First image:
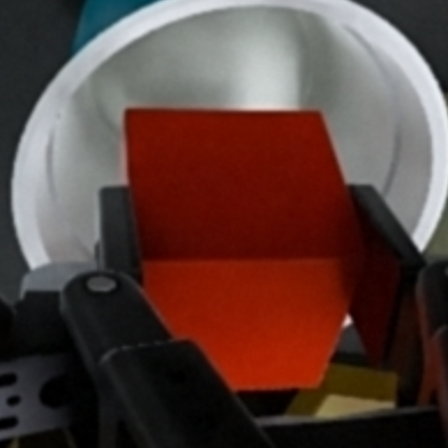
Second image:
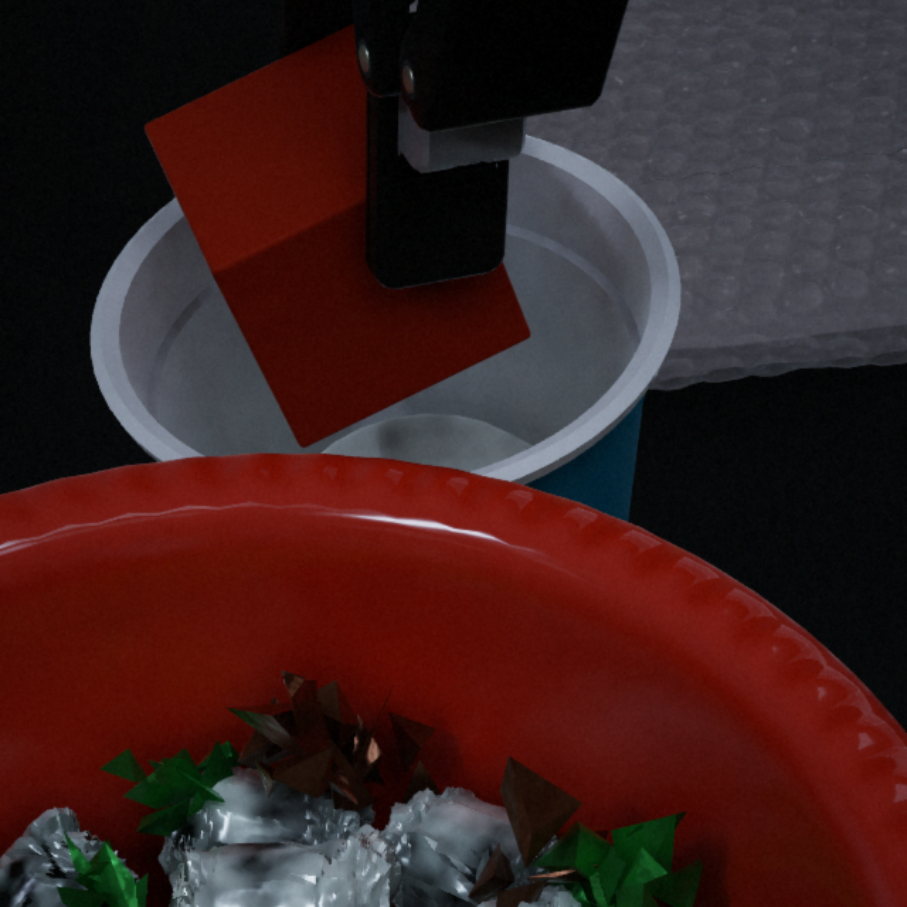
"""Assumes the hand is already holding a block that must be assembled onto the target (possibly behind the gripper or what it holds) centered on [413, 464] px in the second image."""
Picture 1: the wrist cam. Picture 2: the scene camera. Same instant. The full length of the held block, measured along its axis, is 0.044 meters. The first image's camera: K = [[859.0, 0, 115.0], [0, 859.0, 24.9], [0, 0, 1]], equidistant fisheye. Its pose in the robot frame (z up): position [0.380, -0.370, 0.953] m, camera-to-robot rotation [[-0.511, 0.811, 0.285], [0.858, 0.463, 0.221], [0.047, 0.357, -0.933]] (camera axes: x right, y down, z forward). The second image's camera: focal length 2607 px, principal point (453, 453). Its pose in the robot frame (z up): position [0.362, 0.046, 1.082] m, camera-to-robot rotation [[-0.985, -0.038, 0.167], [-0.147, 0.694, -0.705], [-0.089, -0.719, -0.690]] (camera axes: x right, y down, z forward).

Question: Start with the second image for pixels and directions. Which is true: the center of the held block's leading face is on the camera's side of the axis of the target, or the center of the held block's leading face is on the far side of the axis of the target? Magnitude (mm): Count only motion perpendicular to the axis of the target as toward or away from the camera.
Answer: far side, 5 mm
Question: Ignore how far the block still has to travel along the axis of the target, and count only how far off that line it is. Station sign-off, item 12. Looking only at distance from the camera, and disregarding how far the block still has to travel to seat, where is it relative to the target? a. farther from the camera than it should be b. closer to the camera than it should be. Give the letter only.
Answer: a
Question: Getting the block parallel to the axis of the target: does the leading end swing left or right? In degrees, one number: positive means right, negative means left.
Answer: -12
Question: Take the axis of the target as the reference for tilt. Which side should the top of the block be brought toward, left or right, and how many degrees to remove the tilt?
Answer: Right, 12°
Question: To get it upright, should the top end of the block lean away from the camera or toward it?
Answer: away
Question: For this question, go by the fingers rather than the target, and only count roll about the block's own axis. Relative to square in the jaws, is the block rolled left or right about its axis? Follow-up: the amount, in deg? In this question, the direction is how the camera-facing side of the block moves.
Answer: left, 1 degree
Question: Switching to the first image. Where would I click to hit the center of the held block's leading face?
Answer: (212, 181)
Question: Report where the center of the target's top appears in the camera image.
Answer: (216, 115)
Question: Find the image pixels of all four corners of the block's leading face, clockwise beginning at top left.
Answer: (123, 105), (322, 109), (286, 244), (113, 244)
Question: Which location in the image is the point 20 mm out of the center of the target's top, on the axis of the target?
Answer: (228, 152)
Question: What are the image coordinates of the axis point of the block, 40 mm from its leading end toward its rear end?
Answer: (234, 318)
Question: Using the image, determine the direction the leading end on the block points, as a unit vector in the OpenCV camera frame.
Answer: [-0.03, -0.55, 0.84]
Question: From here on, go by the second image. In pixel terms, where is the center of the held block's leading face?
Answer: (377, 319)
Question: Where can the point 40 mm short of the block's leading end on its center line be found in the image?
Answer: (302, 153)
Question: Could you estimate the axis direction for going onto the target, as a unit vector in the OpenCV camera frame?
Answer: [0.09, 0.72, 0.69]
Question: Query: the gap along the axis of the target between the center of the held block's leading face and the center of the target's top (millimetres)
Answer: 31 mm
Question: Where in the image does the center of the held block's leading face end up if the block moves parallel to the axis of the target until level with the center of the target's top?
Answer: (396, 448)
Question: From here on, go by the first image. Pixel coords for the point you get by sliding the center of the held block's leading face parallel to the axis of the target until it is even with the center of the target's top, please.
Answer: (195, 119)
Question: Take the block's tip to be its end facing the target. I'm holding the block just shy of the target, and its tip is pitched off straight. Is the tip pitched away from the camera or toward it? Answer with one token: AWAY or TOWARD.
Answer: TOWARD
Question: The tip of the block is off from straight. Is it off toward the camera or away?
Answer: toward
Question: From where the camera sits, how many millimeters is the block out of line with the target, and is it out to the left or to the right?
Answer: 6 mm, to the left
